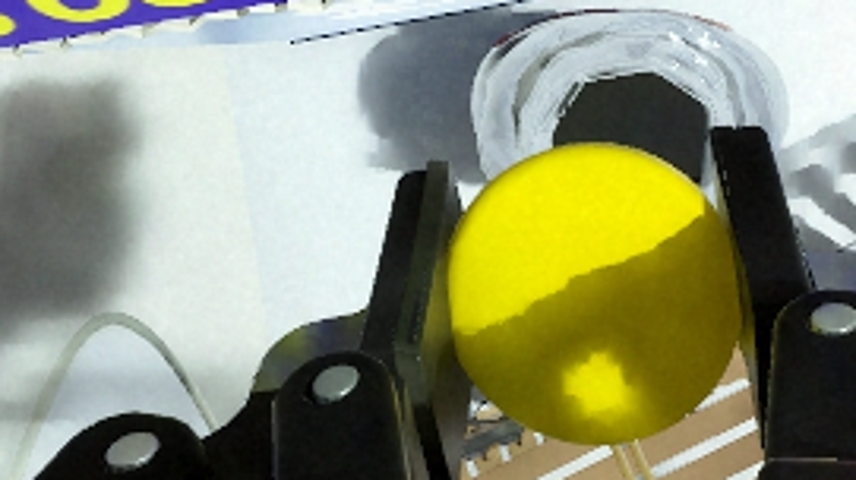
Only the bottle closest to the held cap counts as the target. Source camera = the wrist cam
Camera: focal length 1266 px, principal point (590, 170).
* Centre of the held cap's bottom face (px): (598, 282)
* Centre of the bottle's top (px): (633, 160)
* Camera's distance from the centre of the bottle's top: 18.8 cm
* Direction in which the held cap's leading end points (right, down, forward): [0.06, 0.00, 1.00]
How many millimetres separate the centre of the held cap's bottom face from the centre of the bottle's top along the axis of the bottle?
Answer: Hard to tell when looking along the axis: probably 22 to 42 mm. A side view would help.
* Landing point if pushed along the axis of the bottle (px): (604, 244)
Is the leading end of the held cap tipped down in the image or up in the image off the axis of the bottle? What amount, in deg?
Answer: Down, 6 degrees
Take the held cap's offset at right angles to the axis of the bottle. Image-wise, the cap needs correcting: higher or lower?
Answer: Higher
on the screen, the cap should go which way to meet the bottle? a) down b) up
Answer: b
